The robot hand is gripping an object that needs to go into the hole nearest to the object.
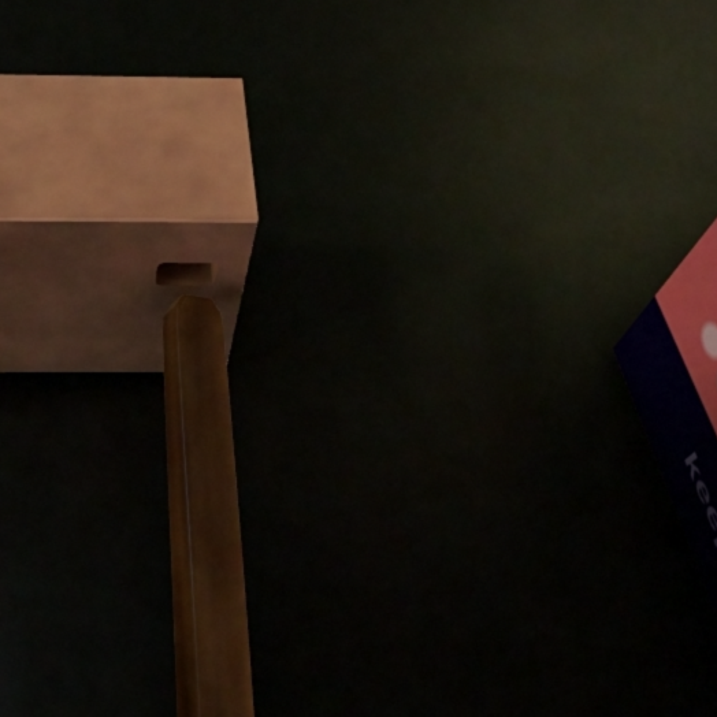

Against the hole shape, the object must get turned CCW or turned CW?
CCW

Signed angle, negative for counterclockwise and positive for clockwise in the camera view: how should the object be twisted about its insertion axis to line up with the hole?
-21.7°

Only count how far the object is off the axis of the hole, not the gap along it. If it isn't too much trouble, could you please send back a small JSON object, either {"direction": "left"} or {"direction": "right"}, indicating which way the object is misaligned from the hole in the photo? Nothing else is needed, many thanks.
{"direction": "right"}

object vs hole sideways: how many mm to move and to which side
0.8 mm, left

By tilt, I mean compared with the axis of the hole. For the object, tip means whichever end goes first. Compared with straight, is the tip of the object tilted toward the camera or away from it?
The tip is tilted 5.5° toward the camera.

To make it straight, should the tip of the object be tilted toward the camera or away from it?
The tip should be tilted 5.5° away from the camera.

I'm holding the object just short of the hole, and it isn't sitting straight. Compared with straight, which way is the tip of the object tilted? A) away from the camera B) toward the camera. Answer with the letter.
B

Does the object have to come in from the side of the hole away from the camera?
Yes

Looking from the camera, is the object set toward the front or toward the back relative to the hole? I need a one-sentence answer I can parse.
It is set toward the back.
